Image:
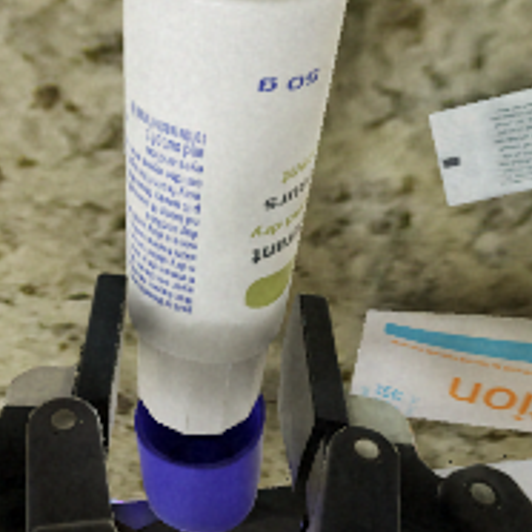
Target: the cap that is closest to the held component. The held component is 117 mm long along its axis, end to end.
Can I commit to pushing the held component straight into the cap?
Not yet. Tilt the held component's rear end 4° left and 6° away from the camera, pivoting on its leading end. Move the held component 3.4 mm away from the camera. Then push it straight in.
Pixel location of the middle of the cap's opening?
(200, 412)
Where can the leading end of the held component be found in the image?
(198, 380)
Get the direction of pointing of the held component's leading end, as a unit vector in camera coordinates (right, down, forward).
[-0.05, 0.74, 0.67]
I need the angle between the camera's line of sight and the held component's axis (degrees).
34°
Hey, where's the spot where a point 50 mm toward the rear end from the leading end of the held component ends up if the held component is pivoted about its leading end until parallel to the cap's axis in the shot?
(193, 232)
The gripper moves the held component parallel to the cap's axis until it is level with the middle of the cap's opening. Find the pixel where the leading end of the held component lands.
(199, 422)
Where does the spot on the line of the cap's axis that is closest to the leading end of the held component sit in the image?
(198, 370)
